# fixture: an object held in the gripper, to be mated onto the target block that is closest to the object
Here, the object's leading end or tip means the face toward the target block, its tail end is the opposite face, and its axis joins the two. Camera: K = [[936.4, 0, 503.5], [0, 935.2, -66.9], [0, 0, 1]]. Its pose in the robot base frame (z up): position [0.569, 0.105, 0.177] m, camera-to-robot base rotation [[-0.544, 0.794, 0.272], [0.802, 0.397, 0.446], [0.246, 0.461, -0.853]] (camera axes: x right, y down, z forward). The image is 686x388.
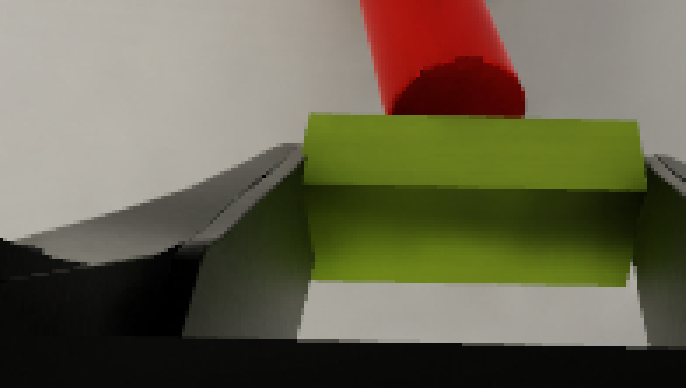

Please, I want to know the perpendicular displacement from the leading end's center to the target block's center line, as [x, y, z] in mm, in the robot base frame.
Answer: [-0.1, 0.3, 0.0]
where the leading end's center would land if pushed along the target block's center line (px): (456, 116)
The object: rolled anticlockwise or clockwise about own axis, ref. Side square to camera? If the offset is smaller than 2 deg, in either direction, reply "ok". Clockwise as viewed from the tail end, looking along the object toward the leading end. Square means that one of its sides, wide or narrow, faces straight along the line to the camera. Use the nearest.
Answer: ok
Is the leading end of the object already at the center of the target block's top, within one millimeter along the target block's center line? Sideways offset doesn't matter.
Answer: no
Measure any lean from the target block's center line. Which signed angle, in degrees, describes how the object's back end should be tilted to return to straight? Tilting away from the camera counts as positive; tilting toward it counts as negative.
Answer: -8°
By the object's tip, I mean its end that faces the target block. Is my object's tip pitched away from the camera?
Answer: No.
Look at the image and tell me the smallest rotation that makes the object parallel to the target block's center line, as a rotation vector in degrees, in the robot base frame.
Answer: [-5, -16, 0]
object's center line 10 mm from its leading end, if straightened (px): (487, 211)
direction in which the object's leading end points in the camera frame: [-0.01, -0.63, 0.78]
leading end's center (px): (472, 167)
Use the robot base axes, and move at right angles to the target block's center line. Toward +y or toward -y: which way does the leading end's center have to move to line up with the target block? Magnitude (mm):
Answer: +y, 0.3 mm
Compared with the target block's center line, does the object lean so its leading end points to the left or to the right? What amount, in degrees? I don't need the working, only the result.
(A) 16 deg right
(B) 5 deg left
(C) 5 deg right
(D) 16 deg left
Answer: A
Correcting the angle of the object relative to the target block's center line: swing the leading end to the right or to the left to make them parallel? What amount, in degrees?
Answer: left, 16 deg
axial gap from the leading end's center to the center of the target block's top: 13.1 mm
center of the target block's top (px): (458, 116)
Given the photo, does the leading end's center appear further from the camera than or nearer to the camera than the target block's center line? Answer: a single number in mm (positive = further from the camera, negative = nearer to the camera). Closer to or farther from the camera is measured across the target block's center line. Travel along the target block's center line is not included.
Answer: -0.2
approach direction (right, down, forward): [-0.25, -0.46, 0.85]
